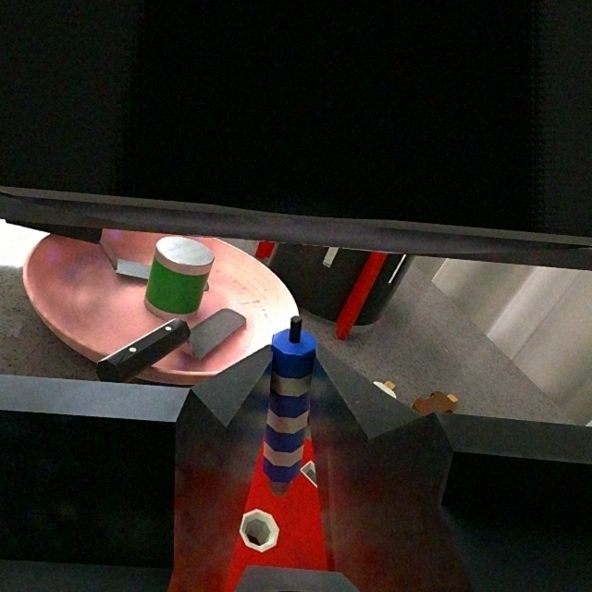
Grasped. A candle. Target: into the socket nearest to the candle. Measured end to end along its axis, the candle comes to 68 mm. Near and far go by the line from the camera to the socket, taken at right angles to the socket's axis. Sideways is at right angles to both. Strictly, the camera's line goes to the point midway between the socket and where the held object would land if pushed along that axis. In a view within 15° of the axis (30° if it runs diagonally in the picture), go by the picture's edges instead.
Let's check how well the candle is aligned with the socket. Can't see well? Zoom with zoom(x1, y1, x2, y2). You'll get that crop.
zoom(190, 390, 340, 540)
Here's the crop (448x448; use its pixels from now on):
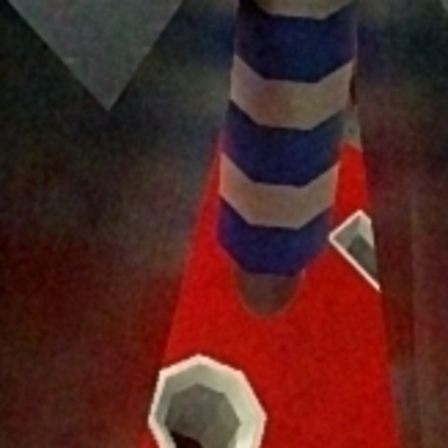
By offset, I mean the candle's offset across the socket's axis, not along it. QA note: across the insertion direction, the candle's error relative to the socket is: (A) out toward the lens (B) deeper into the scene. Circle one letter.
B
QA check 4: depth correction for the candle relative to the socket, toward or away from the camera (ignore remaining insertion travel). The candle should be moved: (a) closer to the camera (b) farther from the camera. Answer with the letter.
a
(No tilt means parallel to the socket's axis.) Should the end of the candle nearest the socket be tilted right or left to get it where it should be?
left
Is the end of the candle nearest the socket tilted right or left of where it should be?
right
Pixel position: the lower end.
[265, 296]
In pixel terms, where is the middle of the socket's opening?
[207, 416]
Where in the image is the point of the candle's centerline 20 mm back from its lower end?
[278, 172]
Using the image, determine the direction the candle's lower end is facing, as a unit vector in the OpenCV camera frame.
[-0.09, 0.87, 0.48]
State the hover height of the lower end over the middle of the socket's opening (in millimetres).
19.9 mm
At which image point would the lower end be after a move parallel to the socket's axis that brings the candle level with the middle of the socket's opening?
[210, 395]
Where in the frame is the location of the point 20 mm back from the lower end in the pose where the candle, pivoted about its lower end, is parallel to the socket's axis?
[329, 182]
